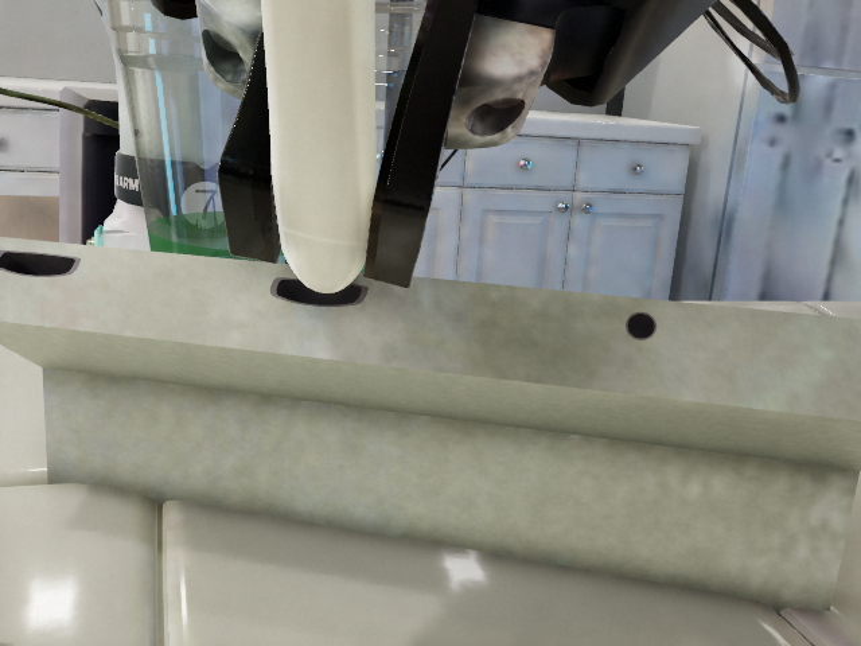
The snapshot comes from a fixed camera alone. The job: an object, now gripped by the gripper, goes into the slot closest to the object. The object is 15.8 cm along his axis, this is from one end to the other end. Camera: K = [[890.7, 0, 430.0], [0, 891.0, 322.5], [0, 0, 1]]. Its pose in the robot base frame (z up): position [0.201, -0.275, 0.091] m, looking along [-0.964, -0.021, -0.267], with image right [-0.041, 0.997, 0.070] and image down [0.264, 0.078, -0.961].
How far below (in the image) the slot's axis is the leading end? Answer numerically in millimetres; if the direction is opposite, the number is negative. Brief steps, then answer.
Leading end at (324, 288), slot at (317, 293)
Gap along the axis ≈ 8.1 mm
Pushed straight in, it lands at (336, 307)
Its miss has a component of 14.8 px toward the bottom of the picture
Scale that way ≈ 5.49 px/mm
Offset = 14.8 / 5.49 = 2.7 mm
Final answer: 2.7

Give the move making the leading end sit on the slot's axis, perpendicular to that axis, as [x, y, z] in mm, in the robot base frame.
[-1.8, -3.5, 1.7]

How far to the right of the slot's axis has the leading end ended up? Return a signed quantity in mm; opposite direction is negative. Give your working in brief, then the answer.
Leading end at (324, 288), slot at (317, 293)
Gap along the axis ≈ 8.1 mm
Pushed straight in, it lands at (336, 307)
Its miss has a component of 19.2 px to the right
Scale that way ≈ 5.76 px/mm
Offset = 19.2 / 5.76 = 3.3 mm
Final answer: 3.3

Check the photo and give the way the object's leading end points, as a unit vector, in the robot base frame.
[-0.81, -0.10, -0.58]

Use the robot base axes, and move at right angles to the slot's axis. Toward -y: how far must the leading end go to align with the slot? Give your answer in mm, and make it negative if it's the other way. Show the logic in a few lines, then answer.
Move to the right ≈ -3.3 mm, along [0.08, 0.99, 0.15]
Move toward the bottom of the picture ≈ -2.7 mm, along [0.59, 0.08, -0.81]
y: -3.3 × 0.99 + -2.7 × 0.08 = -3.5 mm
Final answer: 3.5
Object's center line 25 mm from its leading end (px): (323, 219)
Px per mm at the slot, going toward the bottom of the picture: 5.4
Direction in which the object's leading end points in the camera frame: [-0.11, 0.34, 0.94]
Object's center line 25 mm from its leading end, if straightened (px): (276, 217)
